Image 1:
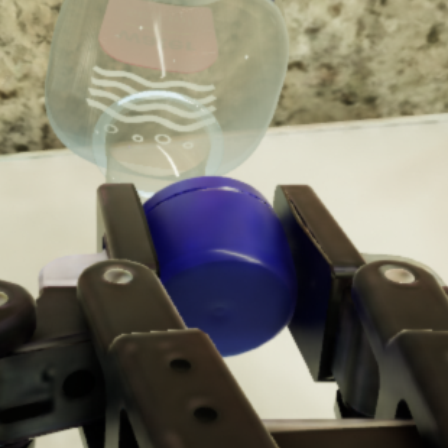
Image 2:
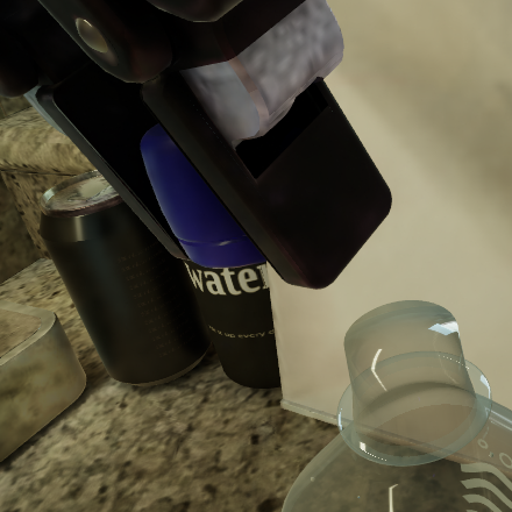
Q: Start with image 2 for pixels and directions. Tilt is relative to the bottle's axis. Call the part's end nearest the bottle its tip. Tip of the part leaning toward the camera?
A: Yes
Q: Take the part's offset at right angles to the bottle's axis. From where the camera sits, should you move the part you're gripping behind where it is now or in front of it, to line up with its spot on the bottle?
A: Behind
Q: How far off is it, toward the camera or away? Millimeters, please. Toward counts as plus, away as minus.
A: +2 mm
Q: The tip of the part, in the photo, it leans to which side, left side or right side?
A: right
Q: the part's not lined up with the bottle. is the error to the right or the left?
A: to the left
